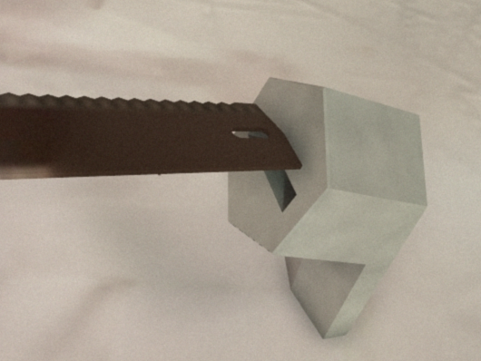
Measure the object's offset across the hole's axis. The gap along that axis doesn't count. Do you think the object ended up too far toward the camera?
Yes

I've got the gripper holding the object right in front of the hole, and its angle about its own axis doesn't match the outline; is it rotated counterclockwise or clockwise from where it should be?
It's rotated 3° counterclockwise from where it should be.

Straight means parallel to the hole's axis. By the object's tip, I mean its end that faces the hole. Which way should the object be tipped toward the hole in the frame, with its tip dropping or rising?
dropping

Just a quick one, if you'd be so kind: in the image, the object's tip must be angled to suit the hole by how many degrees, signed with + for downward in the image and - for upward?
+10°

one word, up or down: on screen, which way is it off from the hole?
up

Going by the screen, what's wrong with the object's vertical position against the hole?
It's high

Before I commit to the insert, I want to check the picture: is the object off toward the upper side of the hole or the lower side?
It's off toward the upper side in the picture.

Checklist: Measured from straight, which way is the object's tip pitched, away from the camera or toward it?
The tip is pitched 5° away from the camera.

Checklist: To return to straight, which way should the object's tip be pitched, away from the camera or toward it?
The tip should be pitched 5° toward the camera.

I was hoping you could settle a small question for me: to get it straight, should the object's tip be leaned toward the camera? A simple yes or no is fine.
Yes
